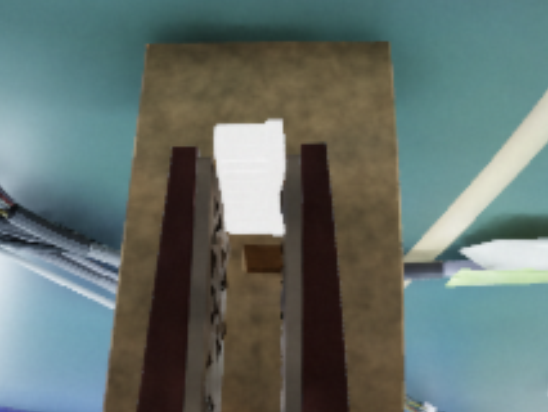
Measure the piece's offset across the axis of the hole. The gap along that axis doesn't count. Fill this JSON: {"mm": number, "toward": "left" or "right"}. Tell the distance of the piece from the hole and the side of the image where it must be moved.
{"mm": 1.6, "toward": "right"}
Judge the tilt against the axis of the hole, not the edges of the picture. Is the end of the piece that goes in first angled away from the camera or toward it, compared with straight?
toward
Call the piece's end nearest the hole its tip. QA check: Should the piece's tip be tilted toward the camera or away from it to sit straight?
The tip should be tilted 12° away from the camera.
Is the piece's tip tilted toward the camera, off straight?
Yes.
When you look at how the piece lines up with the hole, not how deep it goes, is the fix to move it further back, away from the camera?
Yes
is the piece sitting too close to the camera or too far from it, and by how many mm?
too close to the camera, 6.1 mm
